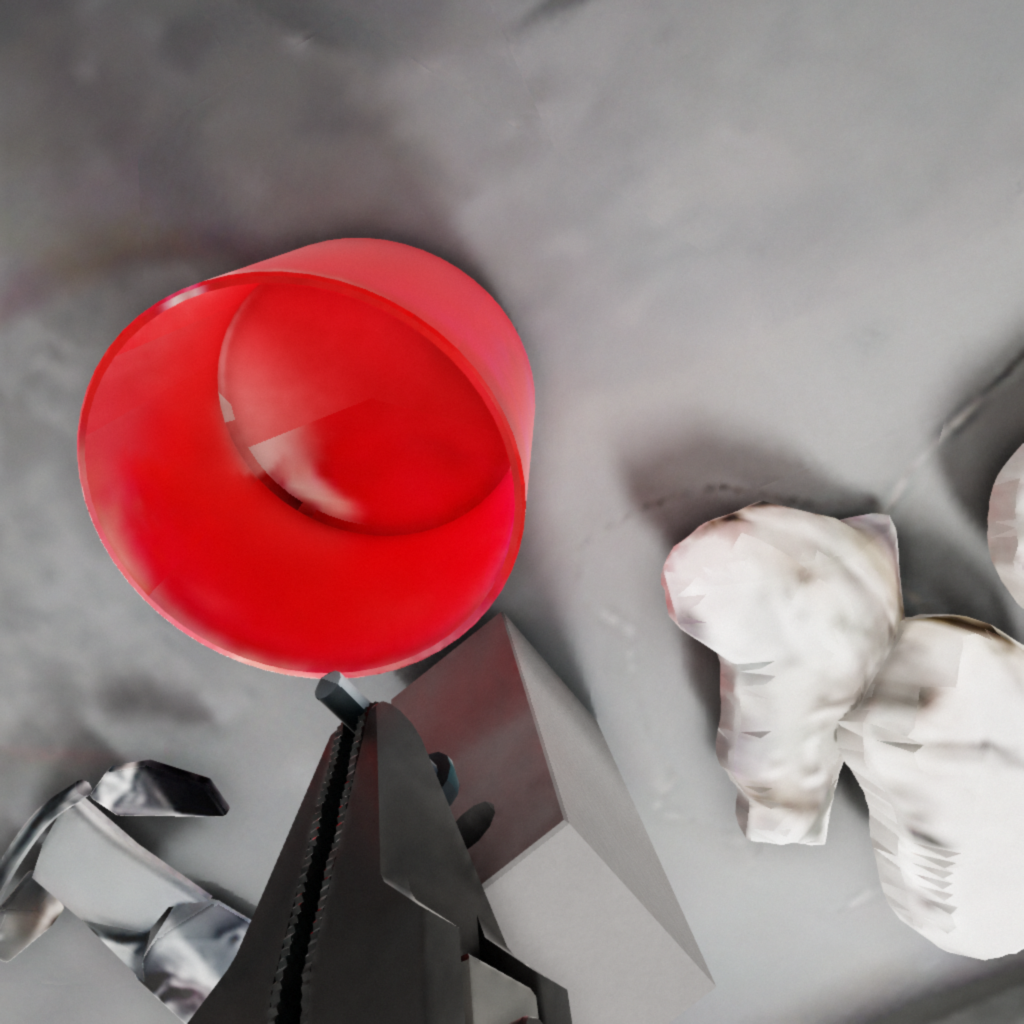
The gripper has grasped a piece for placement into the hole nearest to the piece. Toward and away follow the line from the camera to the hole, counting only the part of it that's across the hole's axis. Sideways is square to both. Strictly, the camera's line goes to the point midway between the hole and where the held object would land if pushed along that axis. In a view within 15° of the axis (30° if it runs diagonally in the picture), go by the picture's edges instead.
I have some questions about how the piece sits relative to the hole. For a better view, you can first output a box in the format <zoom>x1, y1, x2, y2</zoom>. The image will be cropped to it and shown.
<zoom>250, 630, 580, 960</zoom>
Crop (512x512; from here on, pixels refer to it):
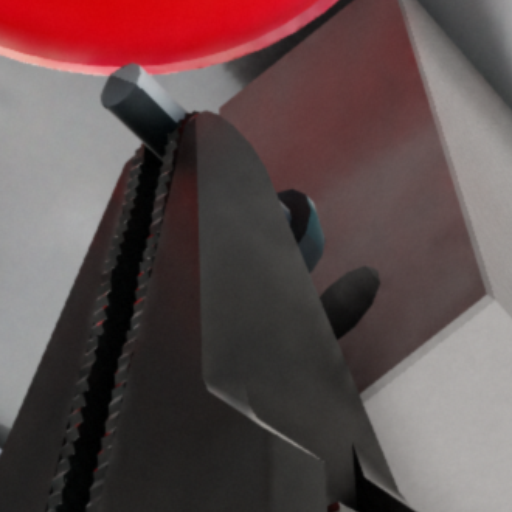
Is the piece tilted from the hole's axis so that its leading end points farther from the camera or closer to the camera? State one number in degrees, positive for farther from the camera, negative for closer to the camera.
11
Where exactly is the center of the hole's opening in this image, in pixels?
(340, 306)
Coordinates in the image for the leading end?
(302, 257)
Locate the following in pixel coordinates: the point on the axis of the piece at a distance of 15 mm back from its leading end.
(178, 139)
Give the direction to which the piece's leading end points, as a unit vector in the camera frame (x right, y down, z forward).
[0.58, 0.70, 0.41]
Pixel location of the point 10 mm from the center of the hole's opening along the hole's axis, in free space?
(258, 219)
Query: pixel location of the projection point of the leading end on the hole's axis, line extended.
(297, 261)
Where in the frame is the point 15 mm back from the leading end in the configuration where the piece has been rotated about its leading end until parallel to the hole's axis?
(175, 122)
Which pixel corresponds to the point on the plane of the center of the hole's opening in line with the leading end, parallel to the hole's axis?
(345, 303)
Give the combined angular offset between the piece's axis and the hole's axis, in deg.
11
